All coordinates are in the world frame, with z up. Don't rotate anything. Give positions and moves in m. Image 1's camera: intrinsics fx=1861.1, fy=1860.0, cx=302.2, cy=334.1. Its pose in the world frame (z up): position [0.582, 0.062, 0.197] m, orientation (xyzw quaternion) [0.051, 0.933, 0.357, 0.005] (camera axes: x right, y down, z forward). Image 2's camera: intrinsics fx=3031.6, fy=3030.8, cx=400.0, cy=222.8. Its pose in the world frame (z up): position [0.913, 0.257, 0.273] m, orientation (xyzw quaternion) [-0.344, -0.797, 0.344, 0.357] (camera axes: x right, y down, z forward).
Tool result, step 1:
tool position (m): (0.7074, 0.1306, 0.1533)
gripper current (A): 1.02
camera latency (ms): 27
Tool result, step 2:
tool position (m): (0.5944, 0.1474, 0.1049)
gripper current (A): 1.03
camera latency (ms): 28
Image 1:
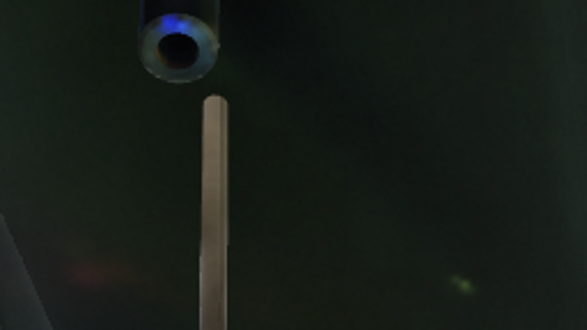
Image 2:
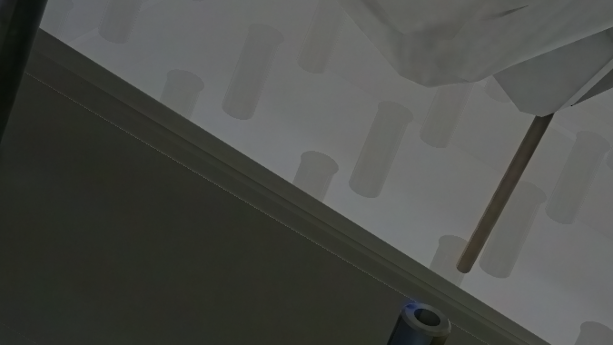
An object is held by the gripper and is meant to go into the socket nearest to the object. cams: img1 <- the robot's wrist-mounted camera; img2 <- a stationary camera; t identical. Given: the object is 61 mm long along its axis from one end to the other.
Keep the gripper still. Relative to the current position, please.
(0.0000, 0.0000, 0.0000)
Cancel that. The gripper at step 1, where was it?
(0.7074, 0.1306, 0.1533)
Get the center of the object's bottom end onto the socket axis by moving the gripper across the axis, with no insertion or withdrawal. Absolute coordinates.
(0.5976, 0.1467, 0.1049)
